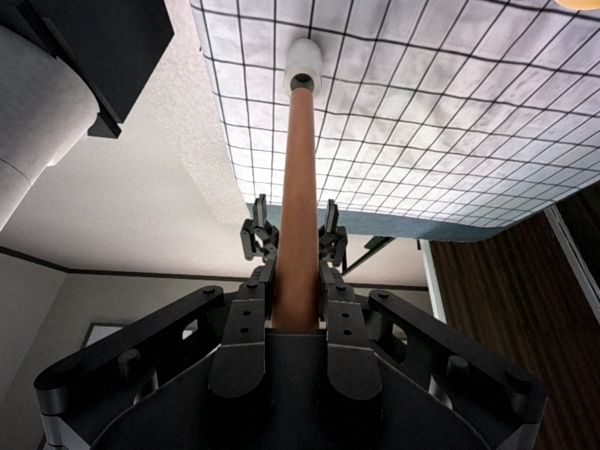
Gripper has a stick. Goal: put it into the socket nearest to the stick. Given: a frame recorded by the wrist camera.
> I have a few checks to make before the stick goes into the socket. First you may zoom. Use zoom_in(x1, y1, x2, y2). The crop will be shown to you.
zoom_in(240, 40, 370, 170)
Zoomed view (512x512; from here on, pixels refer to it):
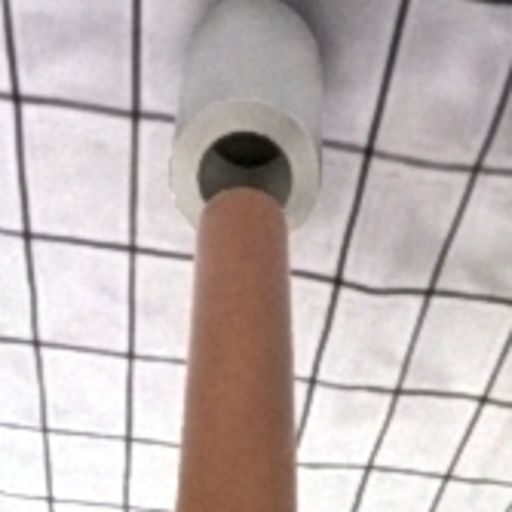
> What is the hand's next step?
Tilt the stick's rear end 7 degrees away from the viewer, pivoting on its leading end. Move the stick 3.9 mm toward the viewer. Then guide it straight in.
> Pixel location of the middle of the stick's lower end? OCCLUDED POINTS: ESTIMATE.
(242, 232)
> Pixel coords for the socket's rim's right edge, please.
(292, 184)
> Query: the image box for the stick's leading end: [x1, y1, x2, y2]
[196, 184, 287, 276]
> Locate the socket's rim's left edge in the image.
(196, 177)
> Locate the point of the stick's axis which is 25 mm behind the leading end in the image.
(240, 282)
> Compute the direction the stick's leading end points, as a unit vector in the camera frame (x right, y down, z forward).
[0.02, -0.83, 0.56]
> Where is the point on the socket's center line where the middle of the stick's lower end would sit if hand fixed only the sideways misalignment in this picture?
(242, 219)
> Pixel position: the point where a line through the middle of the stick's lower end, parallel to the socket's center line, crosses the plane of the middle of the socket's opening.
(244, 194)
